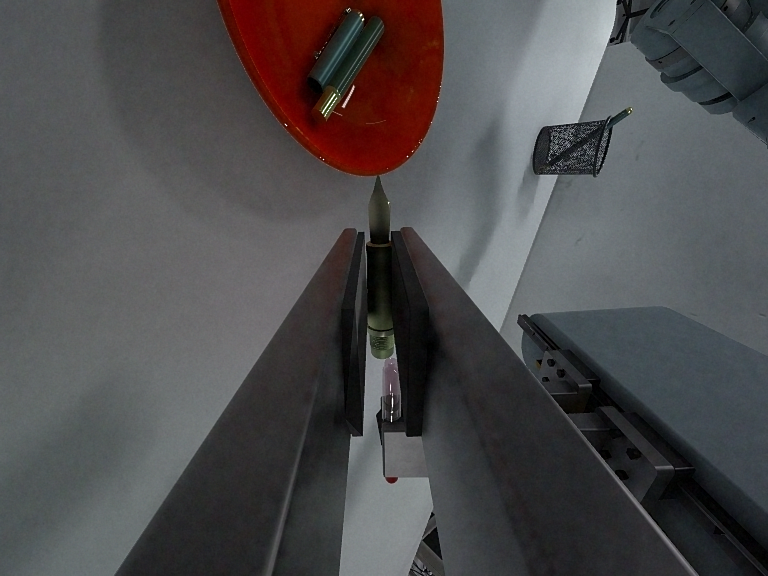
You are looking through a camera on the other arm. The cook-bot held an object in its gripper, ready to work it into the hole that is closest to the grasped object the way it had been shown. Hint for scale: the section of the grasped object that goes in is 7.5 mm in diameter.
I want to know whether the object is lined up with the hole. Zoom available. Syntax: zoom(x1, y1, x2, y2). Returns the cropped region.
zoom(330, 330, 450, 450)
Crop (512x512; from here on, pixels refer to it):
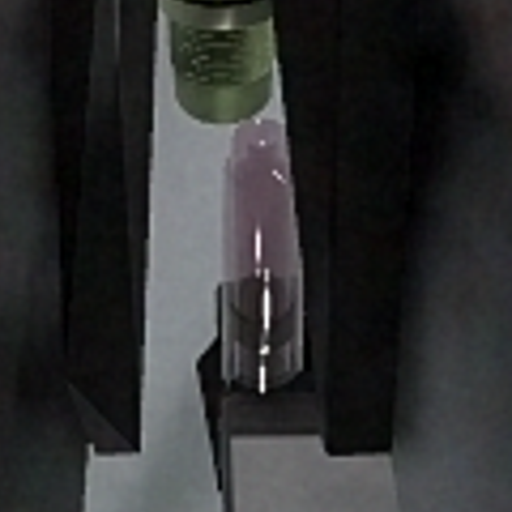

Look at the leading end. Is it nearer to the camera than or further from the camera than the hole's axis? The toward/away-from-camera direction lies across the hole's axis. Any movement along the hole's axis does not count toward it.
further

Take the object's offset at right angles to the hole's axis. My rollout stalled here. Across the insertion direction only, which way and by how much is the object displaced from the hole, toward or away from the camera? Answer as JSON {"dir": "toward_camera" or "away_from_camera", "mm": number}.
{"dir": "away_from_camera", "mm": 2.7}

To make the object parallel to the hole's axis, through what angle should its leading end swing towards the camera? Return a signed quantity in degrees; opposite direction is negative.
0
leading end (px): (262, 137)
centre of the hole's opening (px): (223, 95)
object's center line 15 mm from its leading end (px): (262, 262)
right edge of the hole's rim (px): (265, 95)
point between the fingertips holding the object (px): (228, 452)
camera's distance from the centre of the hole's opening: 10.5 cm
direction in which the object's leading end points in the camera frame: [-0.01, -0.91, -0.41]
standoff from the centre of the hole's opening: 6.7 mm
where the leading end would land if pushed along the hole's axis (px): (261, 76)
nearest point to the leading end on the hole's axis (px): (224, 157)
